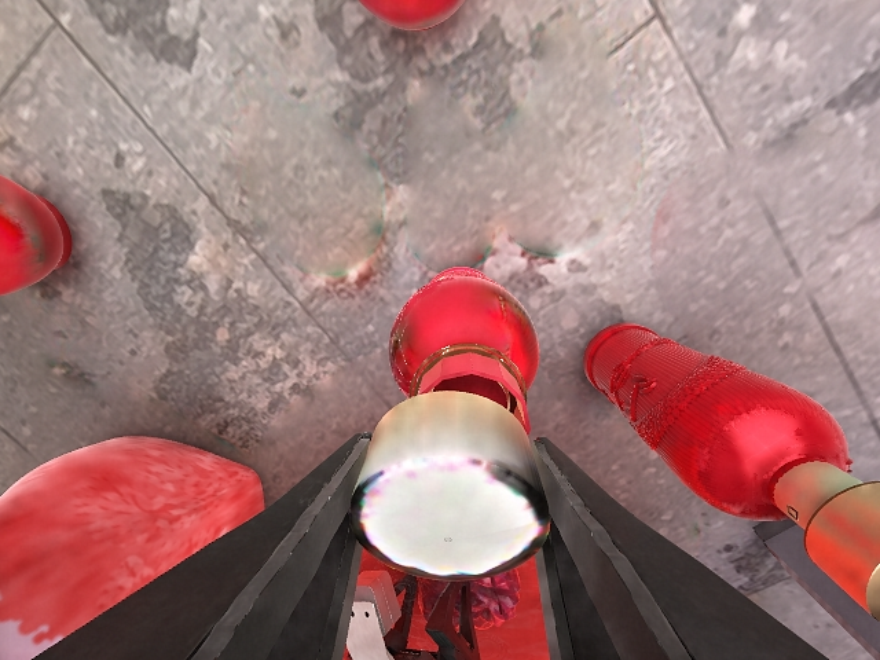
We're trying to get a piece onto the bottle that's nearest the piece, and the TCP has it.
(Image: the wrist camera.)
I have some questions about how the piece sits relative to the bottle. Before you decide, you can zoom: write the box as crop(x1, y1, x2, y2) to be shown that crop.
crop(330, 340, 580, 590)
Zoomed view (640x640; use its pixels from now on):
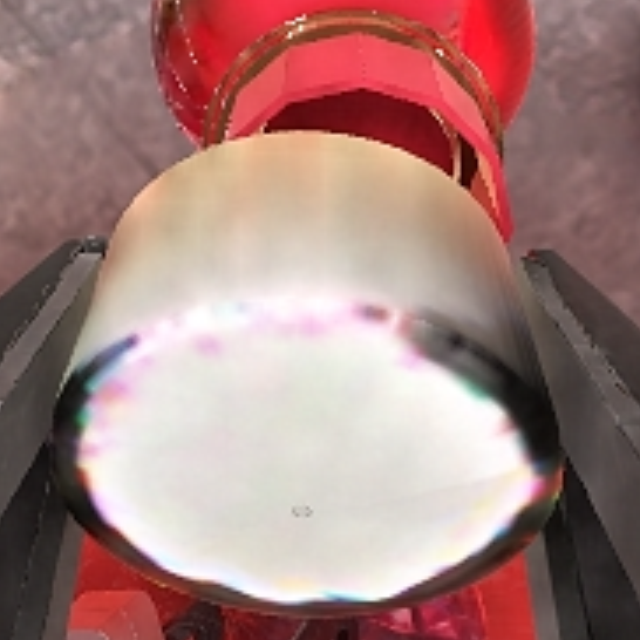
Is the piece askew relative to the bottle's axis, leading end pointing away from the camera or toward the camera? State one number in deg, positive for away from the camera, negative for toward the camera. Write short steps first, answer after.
If it were straight, the piece would be seen about 35° from end-on
It's seen about 48° from end-on
Its back end leans 48 - 35 = 13° away from the camera, so its leading end points toward the camera
Answer: -13
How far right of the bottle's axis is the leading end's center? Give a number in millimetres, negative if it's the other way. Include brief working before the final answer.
Leading end at (306, 288), bottle at (357, 223)
Gap along the axis ≈ 14.9 mm
Pushed straight on, it lands at (308, 219)
Its miss has a component of 48.4 px left
Scale that way ≈ 7.67 px/mm
Offset = 48.4 / 7.67 = 6.3 mm
Answer: -6.3
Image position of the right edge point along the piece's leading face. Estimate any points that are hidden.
(510, 290)
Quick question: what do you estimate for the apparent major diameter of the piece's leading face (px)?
404 px
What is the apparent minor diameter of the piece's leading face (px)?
290 px
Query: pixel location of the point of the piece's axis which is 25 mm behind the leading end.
(300, 514)
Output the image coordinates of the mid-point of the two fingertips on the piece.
(307, 289)
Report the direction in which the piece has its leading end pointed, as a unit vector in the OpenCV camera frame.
[0.05, -0.46, 0.89]
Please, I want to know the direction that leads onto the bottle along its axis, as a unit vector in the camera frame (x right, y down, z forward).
[0.05, -0.25, 0.97]
